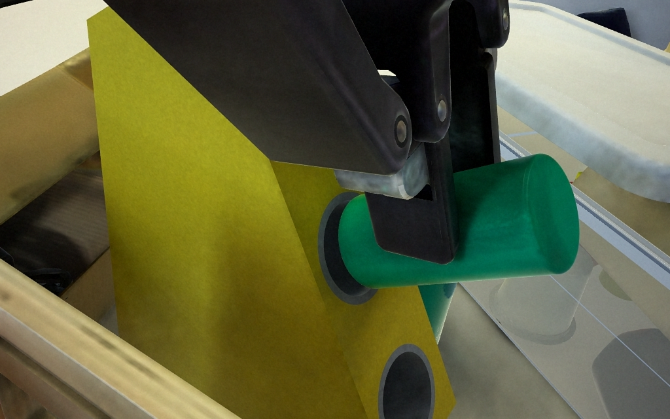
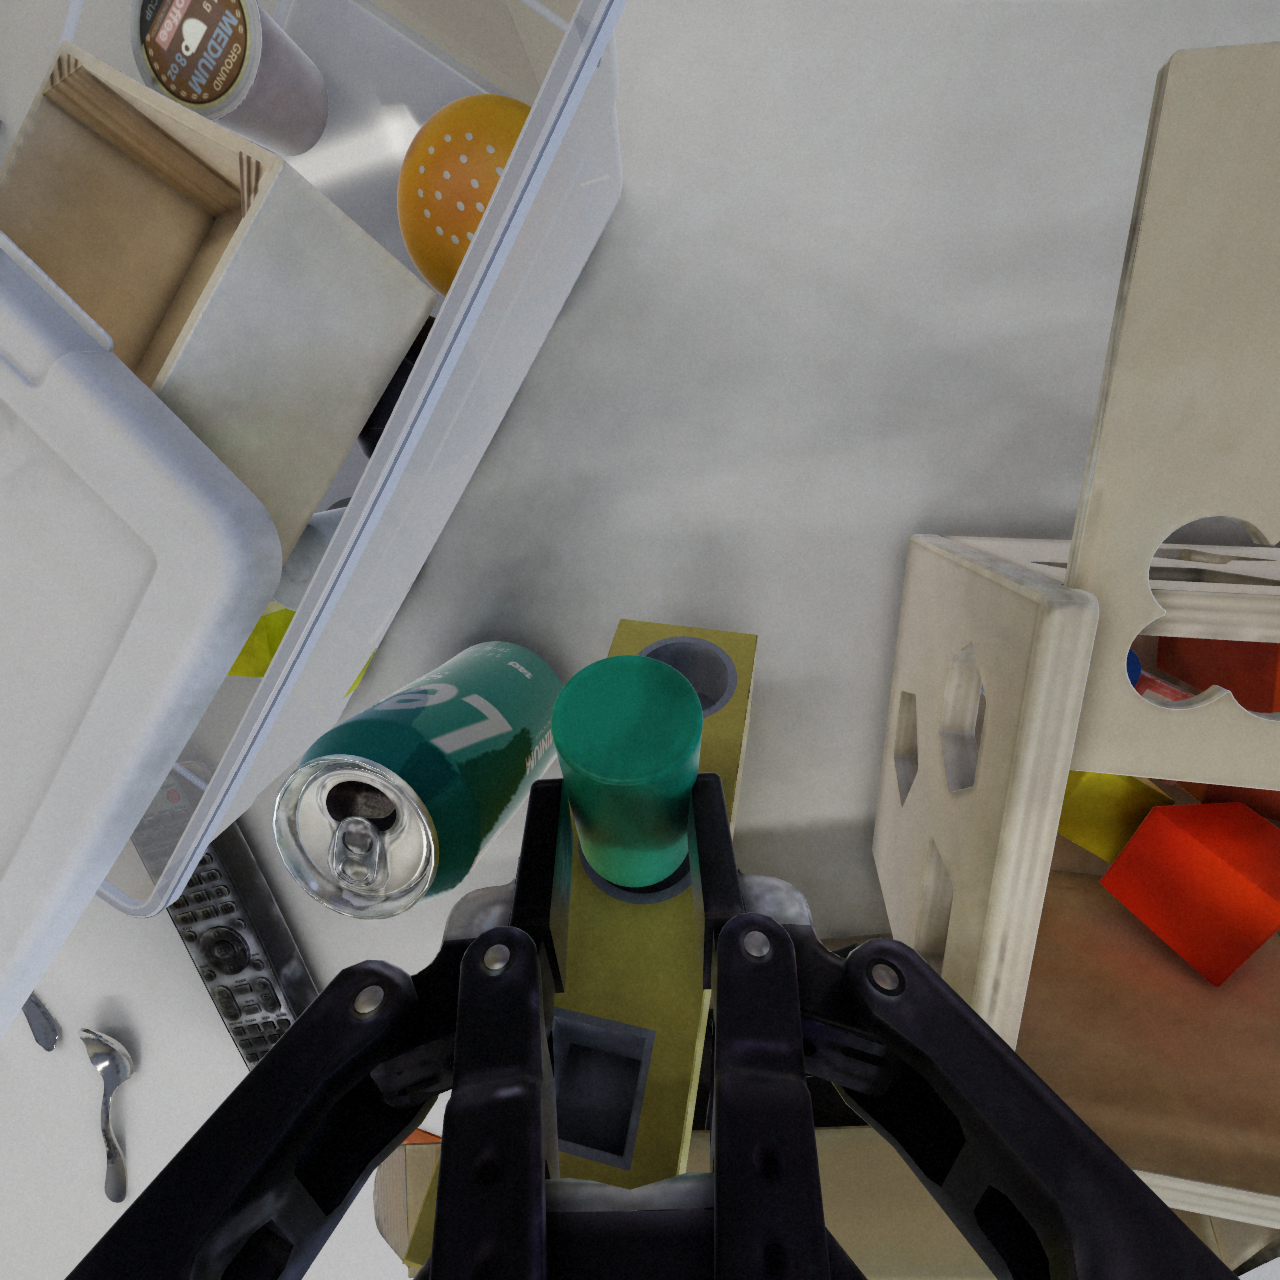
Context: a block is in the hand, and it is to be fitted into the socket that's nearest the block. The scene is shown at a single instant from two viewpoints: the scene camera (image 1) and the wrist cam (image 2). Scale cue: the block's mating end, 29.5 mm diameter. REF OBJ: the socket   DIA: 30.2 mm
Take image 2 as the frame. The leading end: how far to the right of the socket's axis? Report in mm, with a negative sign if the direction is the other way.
-2
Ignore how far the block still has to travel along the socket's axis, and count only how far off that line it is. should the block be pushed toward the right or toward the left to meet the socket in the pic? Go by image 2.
toward the right
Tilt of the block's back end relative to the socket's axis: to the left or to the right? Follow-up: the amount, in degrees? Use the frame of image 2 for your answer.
1.3° right
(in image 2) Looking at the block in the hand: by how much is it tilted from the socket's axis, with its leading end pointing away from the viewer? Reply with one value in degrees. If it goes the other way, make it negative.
5.2
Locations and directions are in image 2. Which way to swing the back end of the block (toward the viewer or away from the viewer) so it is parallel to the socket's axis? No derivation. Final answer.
Away
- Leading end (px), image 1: [369, 241]
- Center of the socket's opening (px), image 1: [354, 247]
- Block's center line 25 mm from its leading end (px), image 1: [436, 230]
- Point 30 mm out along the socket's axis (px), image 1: [438, 240]
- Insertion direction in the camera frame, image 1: [-0.77, 0.11, 0.63]
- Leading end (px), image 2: [635, 831]
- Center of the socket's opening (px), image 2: [644, 837]
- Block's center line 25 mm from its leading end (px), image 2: [632, 791]
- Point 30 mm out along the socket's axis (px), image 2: [636, 780]
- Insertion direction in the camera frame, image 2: [0.06, 0.67, 0.74]
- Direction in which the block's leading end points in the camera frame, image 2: [0.03, 0.61, 0.79]
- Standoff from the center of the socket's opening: 5 mm
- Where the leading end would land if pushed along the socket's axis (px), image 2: [637, 840]
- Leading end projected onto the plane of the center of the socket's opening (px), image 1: [356, 242]
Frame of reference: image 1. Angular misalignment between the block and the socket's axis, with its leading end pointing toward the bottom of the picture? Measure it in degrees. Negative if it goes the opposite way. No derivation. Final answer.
2.9
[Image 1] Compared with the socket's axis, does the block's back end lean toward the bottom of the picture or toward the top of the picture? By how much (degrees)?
2.9° up
